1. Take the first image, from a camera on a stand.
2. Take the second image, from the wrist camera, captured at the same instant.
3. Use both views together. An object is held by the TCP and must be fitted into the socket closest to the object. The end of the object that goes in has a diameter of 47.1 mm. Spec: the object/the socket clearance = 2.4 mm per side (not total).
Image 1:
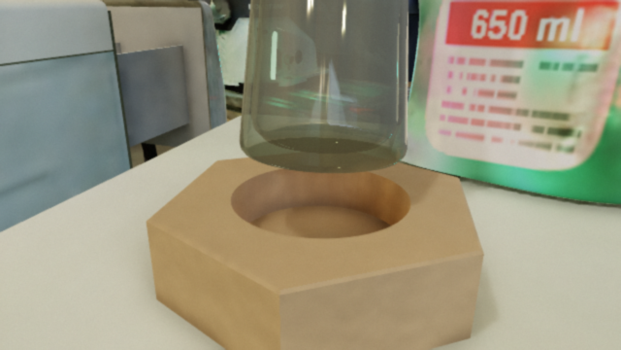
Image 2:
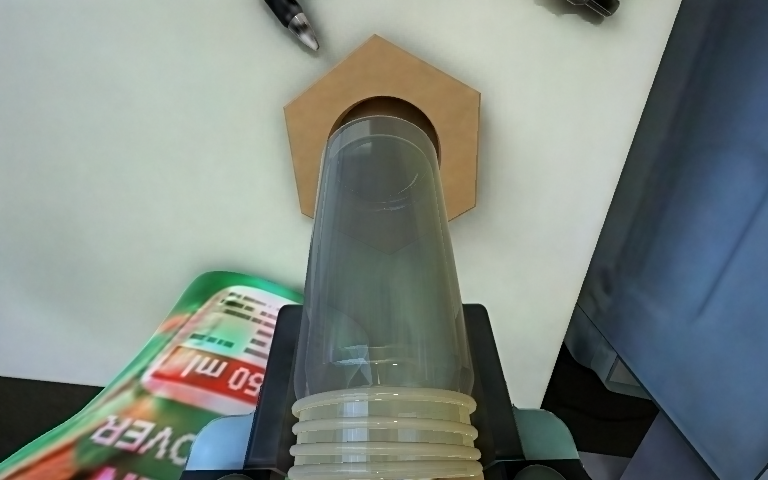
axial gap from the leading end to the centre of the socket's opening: 11.7 mm
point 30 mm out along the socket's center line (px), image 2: (375, 172)
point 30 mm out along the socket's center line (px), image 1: (322, 93)
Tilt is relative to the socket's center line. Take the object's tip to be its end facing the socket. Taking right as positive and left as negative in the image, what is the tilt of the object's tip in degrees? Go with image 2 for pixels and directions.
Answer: -5°
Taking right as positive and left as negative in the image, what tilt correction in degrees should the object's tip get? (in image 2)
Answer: 5°
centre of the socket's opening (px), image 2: (382, 158)
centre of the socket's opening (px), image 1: (320, 195)
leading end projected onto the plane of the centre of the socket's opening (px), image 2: (381, 157)
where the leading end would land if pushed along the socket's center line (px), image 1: (321, 196)
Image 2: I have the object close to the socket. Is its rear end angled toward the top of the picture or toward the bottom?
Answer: Bottom
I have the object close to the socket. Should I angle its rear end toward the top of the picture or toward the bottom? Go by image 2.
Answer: Top
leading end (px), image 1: (322, 158)
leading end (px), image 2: (379, 162)
